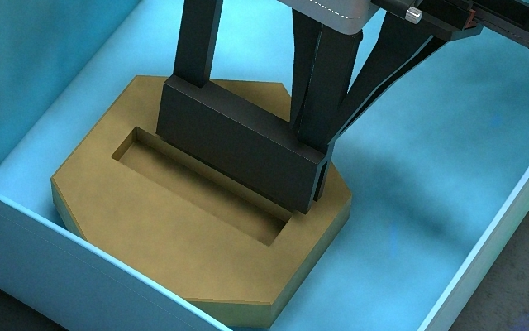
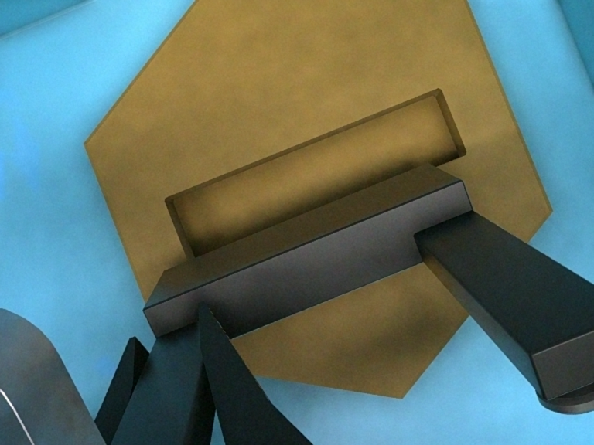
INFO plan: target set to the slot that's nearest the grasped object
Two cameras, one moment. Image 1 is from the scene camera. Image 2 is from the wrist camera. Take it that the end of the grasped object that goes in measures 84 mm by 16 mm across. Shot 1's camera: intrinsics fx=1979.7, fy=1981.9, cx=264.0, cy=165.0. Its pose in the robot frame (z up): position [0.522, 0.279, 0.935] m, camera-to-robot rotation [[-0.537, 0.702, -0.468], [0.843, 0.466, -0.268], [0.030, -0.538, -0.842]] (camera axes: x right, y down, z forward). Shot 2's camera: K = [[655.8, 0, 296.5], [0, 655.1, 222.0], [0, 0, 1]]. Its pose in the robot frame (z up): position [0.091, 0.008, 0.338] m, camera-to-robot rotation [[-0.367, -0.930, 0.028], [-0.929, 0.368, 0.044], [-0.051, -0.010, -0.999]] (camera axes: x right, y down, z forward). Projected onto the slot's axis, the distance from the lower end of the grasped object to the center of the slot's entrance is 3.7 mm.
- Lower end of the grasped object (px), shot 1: (238, 165)
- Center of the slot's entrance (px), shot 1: (201, 185)
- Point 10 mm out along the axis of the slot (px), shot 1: (201, 173)
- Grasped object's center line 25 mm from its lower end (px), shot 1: (245, 127)
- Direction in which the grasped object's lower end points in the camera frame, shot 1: [-0.15, 0.69, 0.71]
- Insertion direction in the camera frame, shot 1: [-0.03, 0.54, 0.84]
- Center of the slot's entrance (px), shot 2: (313, 176)
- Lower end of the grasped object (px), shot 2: (304, 241)
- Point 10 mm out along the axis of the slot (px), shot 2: (312, 173)
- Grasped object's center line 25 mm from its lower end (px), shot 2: (310, 264)
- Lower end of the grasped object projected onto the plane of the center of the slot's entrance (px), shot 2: (305, 241)
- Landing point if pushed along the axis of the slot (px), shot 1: (237, 169)

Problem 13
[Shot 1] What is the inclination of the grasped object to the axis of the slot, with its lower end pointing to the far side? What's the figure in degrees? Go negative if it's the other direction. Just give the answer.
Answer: -12

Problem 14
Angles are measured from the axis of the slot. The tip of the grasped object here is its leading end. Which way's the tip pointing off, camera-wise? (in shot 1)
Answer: Toward the camera.

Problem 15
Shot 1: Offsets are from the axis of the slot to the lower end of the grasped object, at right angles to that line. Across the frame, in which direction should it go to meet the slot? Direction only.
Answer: left

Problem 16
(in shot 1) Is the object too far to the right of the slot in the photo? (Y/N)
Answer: Y

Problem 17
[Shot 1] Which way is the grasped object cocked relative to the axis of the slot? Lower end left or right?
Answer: Left

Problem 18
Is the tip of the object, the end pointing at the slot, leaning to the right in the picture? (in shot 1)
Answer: No

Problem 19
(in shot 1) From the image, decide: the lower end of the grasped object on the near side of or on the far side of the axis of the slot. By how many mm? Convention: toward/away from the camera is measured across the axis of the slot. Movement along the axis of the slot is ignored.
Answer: 9.4 mm to the far side

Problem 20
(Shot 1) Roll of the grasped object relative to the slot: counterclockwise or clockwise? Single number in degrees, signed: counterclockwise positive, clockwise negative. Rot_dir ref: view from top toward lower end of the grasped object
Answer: 1

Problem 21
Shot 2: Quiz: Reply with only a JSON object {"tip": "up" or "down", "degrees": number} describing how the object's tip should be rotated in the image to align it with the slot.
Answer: {"tip": "down", "degrees": 13}

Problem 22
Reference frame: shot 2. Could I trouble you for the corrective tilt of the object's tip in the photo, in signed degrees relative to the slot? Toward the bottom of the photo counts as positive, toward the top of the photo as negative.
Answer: +13°

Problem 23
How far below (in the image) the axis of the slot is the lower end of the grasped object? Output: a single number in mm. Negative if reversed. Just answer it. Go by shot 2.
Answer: 19.4

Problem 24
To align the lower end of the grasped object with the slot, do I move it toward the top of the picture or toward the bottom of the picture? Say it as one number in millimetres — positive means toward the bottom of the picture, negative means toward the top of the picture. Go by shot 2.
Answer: -19.4
